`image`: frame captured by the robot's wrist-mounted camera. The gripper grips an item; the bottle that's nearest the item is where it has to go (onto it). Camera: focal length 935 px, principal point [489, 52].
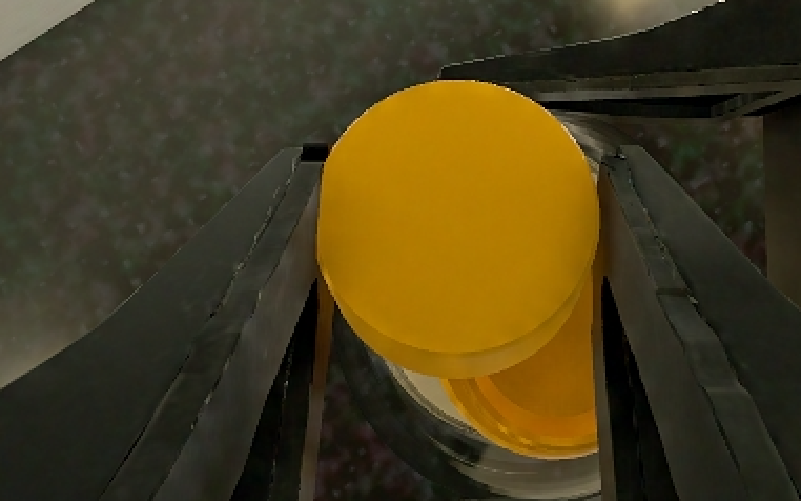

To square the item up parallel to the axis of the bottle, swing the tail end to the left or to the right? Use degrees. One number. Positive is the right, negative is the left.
0
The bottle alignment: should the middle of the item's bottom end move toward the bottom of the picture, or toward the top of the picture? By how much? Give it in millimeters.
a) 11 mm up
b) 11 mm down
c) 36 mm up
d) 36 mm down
b
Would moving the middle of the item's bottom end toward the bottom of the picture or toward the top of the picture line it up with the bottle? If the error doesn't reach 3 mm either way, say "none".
down
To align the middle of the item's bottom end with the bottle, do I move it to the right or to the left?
right
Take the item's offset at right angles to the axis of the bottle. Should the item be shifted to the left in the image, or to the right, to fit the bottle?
It should be shifted to the right.
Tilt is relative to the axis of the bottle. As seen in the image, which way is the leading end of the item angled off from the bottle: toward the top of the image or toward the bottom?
bottom
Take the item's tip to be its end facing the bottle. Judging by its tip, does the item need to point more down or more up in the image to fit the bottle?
up
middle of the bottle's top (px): [562, 335]
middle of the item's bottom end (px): [457, 241]
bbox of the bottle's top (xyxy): [453, 225, 671, 452]
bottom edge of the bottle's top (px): [564, 453]
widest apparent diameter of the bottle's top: 229 px
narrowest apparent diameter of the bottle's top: 216 px
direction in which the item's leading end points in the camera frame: [-0.02, 0.45, 0.89]
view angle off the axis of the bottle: 7°
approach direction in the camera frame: [-0.02, 0.21, 0.98]
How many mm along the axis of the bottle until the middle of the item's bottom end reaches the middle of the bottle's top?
Unclear from nearly end-on: probably 0 to 9 mm. A side view would help.
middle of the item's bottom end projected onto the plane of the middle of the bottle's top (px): [458, 241]
